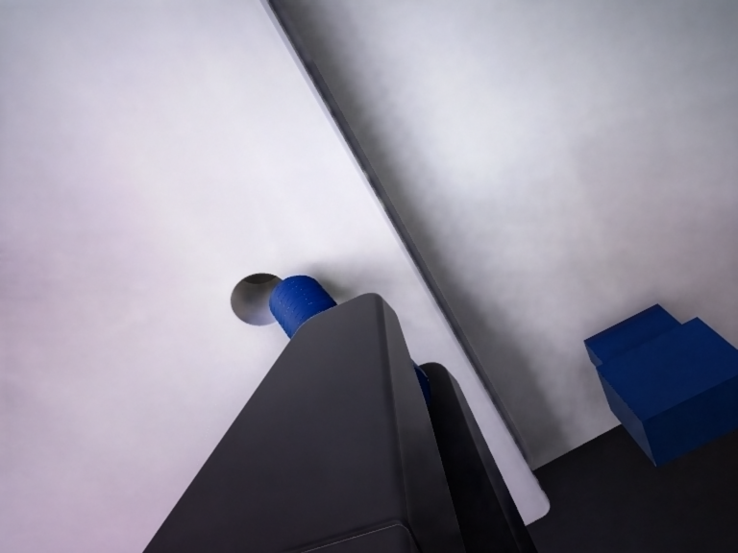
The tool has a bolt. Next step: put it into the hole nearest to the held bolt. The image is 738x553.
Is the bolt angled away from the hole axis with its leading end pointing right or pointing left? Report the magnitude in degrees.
left, 15 degrees

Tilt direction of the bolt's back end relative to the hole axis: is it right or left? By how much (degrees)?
right, 15 degrees
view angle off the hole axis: 29 degrees

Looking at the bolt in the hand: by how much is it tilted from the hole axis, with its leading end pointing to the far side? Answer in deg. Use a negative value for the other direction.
-2

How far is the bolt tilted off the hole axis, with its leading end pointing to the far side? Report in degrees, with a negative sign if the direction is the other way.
-2

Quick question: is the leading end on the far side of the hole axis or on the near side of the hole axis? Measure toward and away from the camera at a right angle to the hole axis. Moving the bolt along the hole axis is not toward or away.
near side
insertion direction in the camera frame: [-0.19, -0.45, 0.87]
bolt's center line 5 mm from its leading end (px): (307, 313)
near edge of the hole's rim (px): (257, 274)
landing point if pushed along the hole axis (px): (292, 286)
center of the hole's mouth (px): (261, 300)
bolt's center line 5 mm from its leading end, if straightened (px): (298, 314)
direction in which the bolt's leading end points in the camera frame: [-0.45, -0.43, 0.79]
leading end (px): (294, 297)
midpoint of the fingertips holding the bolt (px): (368, 343)
